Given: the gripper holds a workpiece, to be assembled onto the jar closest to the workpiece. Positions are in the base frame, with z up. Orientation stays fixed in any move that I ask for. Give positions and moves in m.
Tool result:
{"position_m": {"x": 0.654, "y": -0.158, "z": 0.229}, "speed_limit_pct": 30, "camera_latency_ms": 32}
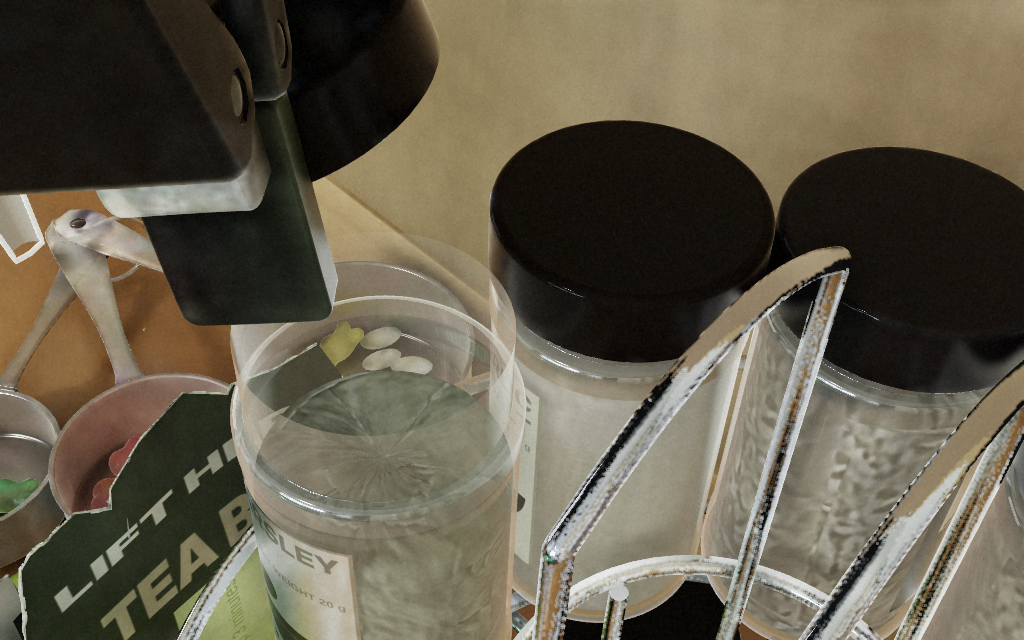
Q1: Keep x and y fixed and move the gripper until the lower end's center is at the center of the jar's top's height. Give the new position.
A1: {"x": 0.654, "y": -0.158, "z": 0.195}

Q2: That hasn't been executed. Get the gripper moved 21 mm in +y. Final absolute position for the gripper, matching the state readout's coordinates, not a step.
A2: {"x": 0.654, "y": -0.137, "z": 0.229}
